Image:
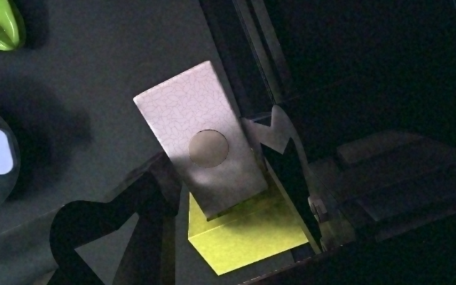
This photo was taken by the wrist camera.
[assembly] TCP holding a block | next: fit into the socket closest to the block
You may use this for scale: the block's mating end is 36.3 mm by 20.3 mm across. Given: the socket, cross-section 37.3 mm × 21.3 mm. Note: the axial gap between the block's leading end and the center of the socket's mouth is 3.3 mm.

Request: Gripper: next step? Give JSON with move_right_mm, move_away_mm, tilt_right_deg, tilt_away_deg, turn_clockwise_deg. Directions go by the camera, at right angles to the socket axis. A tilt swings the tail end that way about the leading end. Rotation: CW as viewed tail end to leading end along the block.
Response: {"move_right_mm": -0.2, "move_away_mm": 2.2, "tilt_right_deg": -1, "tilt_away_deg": -9, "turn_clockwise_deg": 7}
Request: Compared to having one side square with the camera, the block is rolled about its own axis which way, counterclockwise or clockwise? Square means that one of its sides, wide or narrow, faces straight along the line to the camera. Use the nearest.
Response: clockwise
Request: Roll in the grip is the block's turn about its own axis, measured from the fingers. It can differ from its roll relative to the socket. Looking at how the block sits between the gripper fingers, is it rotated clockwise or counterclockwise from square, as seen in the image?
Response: Counterclockwise
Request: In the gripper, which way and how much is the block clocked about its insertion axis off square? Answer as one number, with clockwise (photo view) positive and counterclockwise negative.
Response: -4.8°
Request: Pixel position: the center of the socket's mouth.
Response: (235, 195)
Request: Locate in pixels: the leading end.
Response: (234, 194)
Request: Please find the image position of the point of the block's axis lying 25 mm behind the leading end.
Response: (215, 157)
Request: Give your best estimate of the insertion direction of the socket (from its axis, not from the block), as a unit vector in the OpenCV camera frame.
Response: [0.39, 0.78, 0.49]
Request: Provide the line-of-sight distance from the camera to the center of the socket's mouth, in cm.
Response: 13.6 cm
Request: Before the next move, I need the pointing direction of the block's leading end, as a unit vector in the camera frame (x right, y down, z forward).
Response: [0.42, 0.84, 0.35]
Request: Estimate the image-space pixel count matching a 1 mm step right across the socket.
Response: 1.7
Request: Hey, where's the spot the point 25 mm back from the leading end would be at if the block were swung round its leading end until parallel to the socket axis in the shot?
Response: (216, 161)
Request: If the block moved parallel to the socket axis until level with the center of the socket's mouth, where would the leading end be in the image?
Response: (236, 198)
